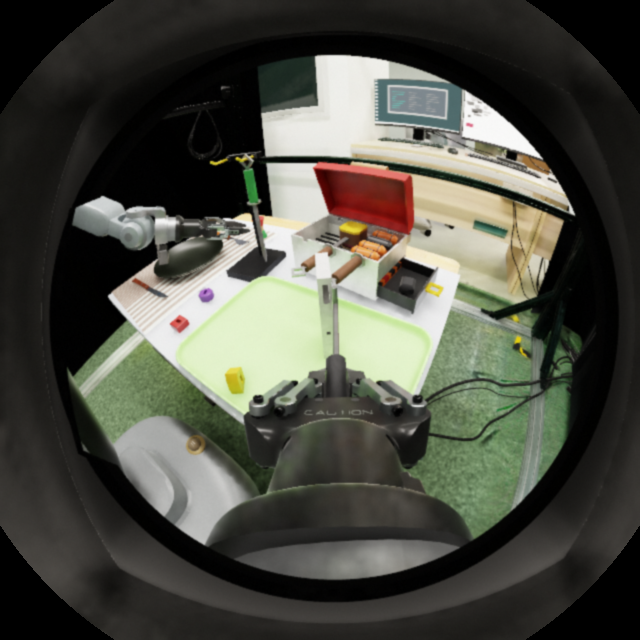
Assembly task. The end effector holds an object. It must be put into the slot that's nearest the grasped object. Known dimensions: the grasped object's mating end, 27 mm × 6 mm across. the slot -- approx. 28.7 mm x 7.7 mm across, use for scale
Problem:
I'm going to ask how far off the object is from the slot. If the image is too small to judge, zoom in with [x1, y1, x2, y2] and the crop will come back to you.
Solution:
[260, 260, 380, 380]
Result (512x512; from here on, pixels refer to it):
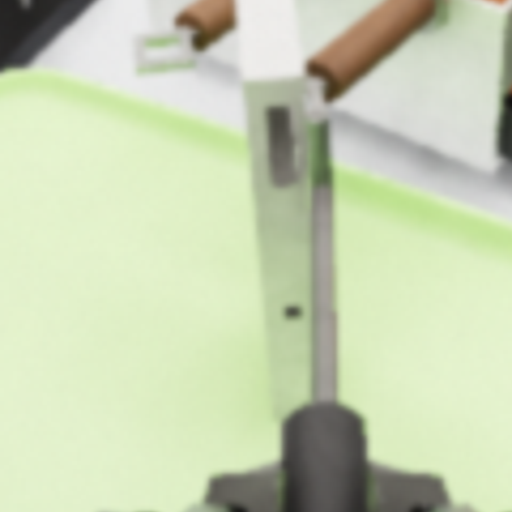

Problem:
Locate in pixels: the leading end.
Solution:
(320, 150)

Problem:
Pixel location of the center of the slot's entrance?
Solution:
(282, 147)

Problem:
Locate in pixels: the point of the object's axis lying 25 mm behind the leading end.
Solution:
(320, 206)

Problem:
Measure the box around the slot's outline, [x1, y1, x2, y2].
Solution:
[265, 105, 298, 187]

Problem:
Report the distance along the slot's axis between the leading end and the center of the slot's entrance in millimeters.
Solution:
3.1 mm

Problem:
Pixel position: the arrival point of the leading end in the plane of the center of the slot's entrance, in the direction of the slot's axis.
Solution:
(319, 143)

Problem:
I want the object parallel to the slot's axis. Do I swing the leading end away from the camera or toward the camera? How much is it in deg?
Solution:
Toward, 5 degrees

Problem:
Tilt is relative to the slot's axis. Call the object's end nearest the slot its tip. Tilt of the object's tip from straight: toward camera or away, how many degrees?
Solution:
Away, 5°

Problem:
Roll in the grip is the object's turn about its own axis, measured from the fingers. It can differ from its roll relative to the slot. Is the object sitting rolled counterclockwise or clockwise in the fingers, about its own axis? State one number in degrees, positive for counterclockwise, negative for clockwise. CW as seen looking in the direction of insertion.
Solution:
4

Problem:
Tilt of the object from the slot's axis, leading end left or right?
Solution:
Right

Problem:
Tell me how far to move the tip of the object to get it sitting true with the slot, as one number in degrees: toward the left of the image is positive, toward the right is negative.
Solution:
5°

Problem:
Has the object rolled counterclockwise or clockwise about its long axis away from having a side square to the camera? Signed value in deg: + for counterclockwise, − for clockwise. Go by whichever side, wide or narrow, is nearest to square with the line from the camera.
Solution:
3
